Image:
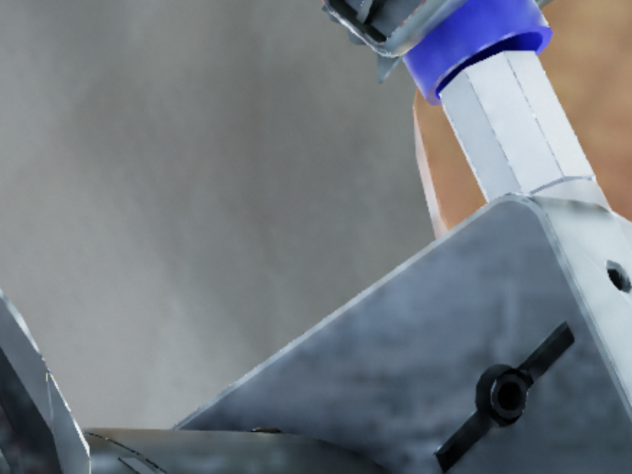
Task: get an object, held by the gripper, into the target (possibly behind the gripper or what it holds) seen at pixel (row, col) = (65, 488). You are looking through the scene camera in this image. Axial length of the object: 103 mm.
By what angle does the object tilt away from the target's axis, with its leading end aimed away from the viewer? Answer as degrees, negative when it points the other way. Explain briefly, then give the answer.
If it were straight, the object would be seen about 74° from end-on
It's seen about 66° from end-on
Its back end leans 74 - 66 = 8° toward the viewer, so its leading end points away from the viewer
So: +8

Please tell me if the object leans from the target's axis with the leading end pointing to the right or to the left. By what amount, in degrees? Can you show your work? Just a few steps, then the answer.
Leading end at [488, 80]
10 mm back along its center line: [521, 148]
If it were straight, that would be at [527, 148]
The difference has a component of 4.7 px to the left
At about 8.17 px/mm, that's 4.7 / 8.17 = 0.6 mm
Its back end leans asin(0.6 / 10) = 3° that way, so its leading end points to the right
So: 3° right

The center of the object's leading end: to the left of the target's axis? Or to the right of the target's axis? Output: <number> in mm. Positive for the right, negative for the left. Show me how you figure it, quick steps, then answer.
Leading end at [488, 80], target at [488, 65]
Gap along the axis ≈ 2.0 mm
Pushed straight in, it lands at [481, 66]
Its miss has a component of 7.1 px to the left
Scale that way ≈ 8.08 px/mm
Offset = 7.1 / 8.08 = 0.9 mm
So: -0.9

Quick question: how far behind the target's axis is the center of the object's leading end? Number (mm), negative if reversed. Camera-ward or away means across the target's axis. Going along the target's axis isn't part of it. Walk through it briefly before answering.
Leading end at [488, 80], target at [488, 65]
Gap along the axis ≈ 2.0 mm
Pushed straight in, it lands at [481, 66]
Its miss has a component of 2.9 px toward the viewer
Scale that way ≈ 2.24 px/mm
Offset = 2.9 / 2.24 = 1.3 mm
So: -1.3

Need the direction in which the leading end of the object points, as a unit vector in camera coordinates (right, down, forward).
[-0.39, -0.82, 0.42]

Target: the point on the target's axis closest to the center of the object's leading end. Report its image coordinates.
[496, 79]
